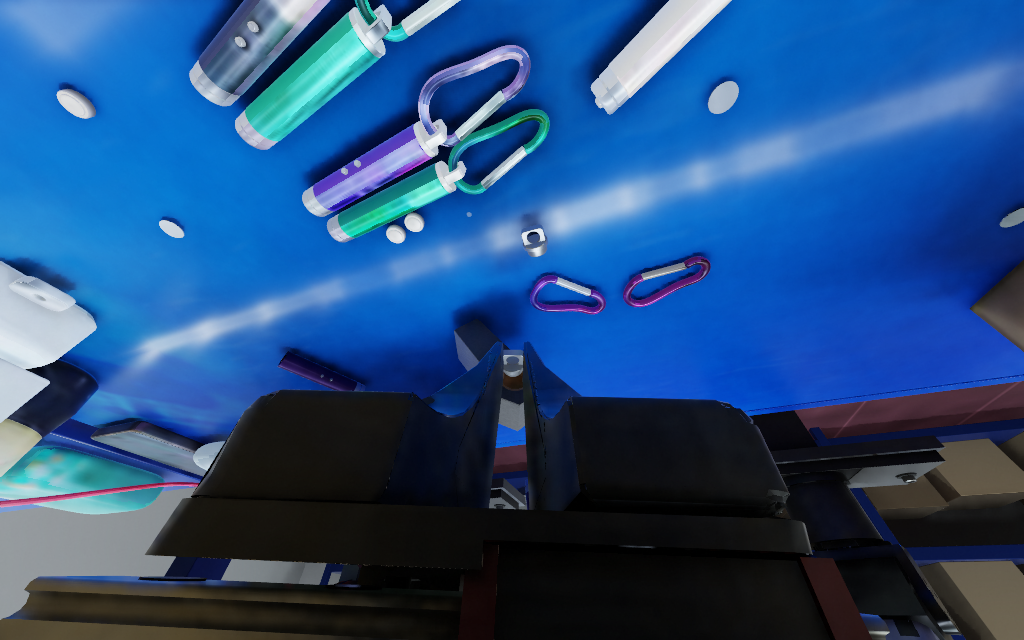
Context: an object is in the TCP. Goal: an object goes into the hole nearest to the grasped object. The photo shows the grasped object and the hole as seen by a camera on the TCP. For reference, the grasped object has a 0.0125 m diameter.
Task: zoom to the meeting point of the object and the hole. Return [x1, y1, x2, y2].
[450, 340, 550, 440]
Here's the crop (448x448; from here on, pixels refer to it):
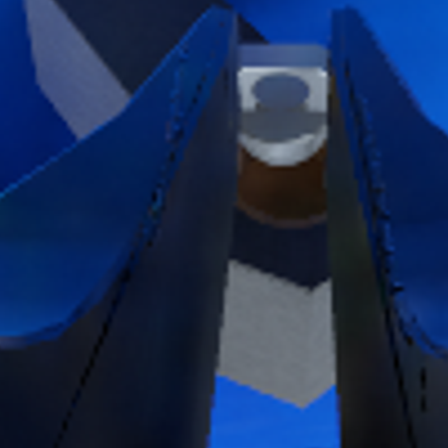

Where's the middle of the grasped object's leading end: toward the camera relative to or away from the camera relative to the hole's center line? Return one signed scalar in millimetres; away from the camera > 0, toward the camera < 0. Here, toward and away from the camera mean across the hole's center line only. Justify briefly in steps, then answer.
Leading end at (282, 130), hole at (290, 165)
Gap along the axis ≈ 13.4 mm
Pushed straight in, it lands at (279, 195)
Its miss has a component of 30.1 px toward the camera
Scale that way ≈ 6.97 px/mm
Offset = 30.1 / 6.97 = 4.3 mm
=> -4.3

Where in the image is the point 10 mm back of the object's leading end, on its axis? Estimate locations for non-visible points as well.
(281, 76)

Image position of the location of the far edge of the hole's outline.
(293, 115)

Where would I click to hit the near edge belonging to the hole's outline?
(288, 219)

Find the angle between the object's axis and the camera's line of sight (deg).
36

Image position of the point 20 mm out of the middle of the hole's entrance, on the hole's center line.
(296, 65)

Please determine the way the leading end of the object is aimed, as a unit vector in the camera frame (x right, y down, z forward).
[0.01, 0.71, 0.71]

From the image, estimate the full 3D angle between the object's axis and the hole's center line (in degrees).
2
